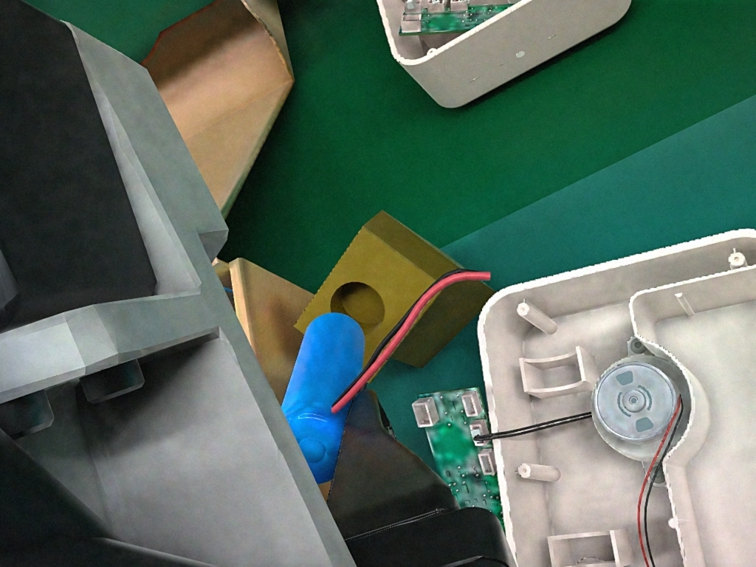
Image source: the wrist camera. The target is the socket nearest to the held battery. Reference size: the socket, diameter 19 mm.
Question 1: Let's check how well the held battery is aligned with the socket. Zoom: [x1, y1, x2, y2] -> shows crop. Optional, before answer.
[180, 160, 490, 470]
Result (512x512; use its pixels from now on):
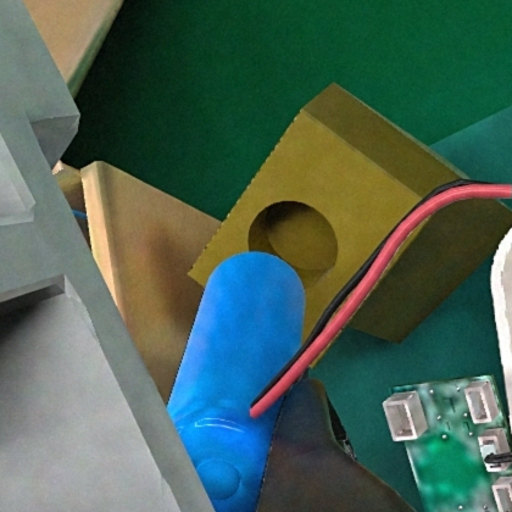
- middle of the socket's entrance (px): (292, 245)
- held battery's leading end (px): (255, 297)
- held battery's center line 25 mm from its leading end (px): (243, 353)
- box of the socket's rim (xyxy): [248, 200, 337, 289]
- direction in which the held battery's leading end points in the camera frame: [0.02, -0.30, 0.95]
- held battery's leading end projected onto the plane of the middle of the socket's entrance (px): (300, 244)
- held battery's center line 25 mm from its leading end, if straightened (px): (207, 353)

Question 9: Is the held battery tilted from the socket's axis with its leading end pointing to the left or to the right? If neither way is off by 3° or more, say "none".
left

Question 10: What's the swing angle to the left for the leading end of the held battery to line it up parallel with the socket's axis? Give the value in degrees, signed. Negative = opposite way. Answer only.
-14

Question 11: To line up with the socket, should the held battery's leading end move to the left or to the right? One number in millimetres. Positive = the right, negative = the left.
-2

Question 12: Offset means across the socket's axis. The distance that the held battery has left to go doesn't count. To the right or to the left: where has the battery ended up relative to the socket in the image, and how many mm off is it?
To the right, 2 mm

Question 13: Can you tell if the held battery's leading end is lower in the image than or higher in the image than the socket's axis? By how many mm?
0 mm
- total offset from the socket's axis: 2 mm
